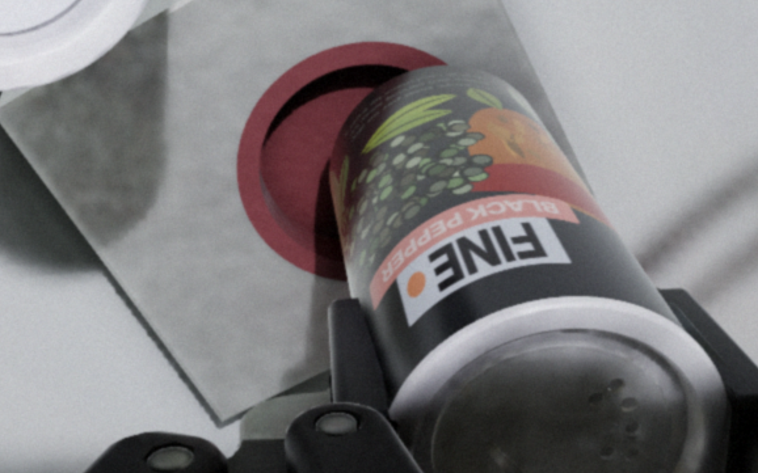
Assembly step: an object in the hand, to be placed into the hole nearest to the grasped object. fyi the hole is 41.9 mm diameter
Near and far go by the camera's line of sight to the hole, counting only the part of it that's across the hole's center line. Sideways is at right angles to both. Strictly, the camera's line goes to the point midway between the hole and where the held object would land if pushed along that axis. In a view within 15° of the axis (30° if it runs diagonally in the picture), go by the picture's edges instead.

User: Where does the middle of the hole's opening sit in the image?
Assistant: (366, 168)

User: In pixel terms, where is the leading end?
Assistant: (438, 169)

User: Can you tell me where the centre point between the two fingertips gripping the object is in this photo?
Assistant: (504, 348)

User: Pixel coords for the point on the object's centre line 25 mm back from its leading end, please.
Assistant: (461, 228)

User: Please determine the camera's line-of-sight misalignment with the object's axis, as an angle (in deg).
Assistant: 25°

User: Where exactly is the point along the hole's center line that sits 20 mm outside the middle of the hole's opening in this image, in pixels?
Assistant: (379, 212)

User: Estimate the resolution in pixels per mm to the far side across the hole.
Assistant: 4.7

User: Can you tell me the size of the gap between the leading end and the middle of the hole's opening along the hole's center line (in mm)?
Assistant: 6.6 mm

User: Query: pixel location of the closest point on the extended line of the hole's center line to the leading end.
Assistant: (370, 181)

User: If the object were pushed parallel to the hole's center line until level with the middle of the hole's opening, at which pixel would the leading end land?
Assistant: (432, 156)

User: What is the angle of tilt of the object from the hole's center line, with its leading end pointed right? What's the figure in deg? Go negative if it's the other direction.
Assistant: 0
